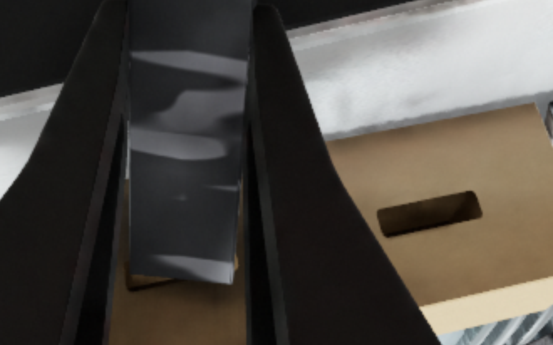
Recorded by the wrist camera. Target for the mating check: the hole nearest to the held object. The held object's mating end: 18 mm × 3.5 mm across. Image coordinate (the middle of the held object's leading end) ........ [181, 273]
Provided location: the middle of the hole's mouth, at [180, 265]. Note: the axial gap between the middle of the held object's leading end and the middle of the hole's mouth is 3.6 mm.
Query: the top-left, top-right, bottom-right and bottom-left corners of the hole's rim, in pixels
[121, 262], [232, 239], [239, 269], [127, 293]

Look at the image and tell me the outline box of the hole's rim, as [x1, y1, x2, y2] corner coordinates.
[121, 239, 239, 293]

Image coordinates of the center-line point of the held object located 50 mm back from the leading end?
[191, 41]

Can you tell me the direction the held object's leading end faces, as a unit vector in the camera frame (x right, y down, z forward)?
[-0.09, 0.77, 0.63]

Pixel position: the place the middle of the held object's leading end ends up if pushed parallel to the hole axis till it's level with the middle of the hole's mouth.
[181, 279]

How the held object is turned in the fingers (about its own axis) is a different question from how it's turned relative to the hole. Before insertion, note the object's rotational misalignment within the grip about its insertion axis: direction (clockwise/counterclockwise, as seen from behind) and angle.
Clockwise, 5.8°

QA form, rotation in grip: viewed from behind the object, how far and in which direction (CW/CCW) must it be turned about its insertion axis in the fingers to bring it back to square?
5.8° CCW

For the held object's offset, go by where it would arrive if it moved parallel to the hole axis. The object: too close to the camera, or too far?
Too close

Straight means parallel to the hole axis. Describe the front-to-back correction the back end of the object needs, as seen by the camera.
Leaning toward the camera

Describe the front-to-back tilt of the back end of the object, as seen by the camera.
Leaning away from the camera

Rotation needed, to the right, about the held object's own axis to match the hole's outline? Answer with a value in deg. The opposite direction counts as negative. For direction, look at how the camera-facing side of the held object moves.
19.8

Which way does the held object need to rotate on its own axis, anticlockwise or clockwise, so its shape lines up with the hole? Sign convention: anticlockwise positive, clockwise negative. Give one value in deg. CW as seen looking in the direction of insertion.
19.8
